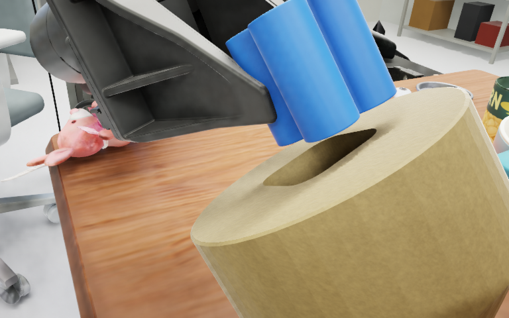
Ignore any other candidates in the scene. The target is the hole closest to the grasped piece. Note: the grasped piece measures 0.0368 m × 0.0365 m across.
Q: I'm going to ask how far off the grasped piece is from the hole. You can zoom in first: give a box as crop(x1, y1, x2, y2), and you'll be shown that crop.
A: crop(180, 0, 480, 300)
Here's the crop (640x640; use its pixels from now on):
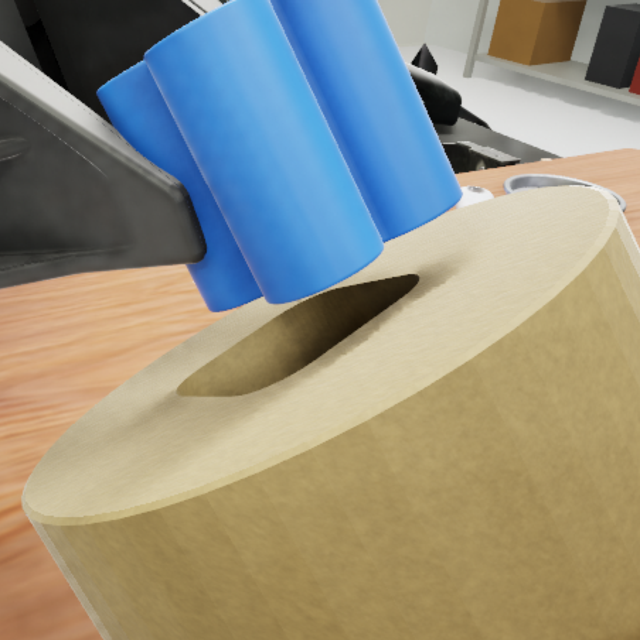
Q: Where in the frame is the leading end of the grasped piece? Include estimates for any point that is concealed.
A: (330, 254)
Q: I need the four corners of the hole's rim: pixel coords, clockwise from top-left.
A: (158, 396), (310, 293), (444, 266), (264, 396)
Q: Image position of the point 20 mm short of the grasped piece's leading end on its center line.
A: (275, 141)
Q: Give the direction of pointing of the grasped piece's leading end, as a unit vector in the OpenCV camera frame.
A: [0.46, 0.87, 0.19]
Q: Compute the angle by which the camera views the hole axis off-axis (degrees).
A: 77
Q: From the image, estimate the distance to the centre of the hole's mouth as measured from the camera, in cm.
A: 15.0 cm
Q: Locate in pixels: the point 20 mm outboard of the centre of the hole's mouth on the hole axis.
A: (234, 232)
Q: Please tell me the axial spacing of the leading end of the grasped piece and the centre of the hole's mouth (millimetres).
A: 10
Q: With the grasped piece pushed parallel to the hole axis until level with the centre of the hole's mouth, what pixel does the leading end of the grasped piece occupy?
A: (357, 307)
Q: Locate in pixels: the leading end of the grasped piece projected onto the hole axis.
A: (263, 286)
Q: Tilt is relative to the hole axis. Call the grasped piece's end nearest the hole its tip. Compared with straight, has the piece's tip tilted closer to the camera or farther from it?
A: Farther from the camera.
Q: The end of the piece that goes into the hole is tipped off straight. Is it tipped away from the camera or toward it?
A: away
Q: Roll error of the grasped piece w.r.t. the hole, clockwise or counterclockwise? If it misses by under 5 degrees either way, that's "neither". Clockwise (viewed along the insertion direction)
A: neither
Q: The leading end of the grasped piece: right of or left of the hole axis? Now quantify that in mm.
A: 12 mm right
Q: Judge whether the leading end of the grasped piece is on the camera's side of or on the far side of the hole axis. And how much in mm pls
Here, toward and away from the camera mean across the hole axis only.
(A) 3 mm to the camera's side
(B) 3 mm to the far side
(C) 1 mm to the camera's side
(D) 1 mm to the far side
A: A
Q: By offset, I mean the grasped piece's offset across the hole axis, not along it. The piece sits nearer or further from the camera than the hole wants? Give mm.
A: Nearer, 3 mm.
